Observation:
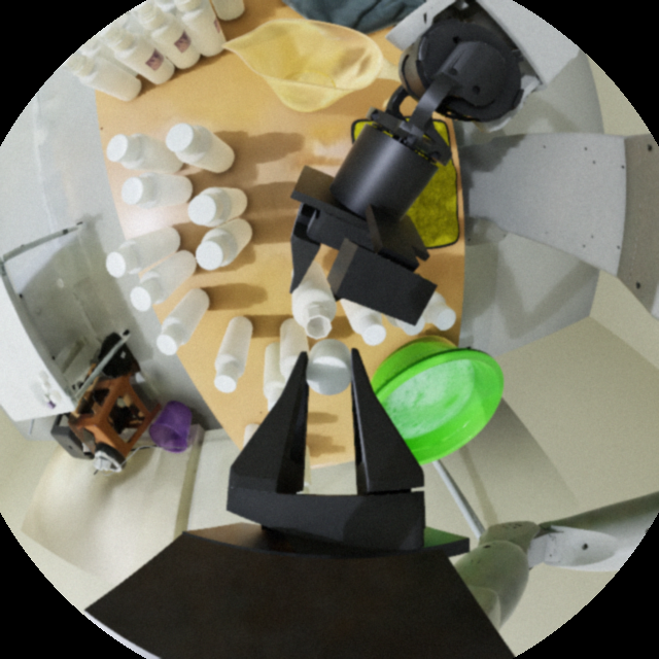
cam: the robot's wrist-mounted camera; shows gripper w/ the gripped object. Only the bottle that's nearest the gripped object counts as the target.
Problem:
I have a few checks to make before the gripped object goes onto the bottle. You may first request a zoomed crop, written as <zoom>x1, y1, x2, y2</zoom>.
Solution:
<zoom>260, 290, 380, 410</zoom>
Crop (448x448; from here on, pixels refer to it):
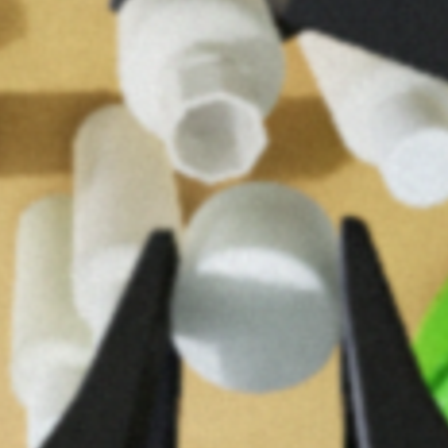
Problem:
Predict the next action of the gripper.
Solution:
Tilt the gripped object's back end 9 degrees right and 10 degrees away from the camera, pivoting on its leading end. Move the gripped object 3.2 mm left and 2.6 mm towards the camera. Then push it straight on.
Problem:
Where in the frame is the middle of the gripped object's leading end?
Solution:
[261, 251]
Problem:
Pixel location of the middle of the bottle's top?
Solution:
[216, 138]
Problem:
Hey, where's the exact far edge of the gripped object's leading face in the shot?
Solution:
[274, 317]
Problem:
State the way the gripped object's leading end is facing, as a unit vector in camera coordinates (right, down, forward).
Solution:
[0.04, -0.37, 0.93]
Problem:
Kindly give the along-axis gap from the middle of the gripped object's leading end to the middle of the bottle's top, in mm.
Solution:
34.7
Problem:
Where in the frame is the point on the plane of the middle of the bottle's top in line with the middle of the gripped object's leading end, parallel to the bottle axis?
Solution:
[235, 146]
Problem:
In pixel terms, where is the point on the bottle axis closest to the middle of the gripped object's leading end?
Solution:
[239, 243]
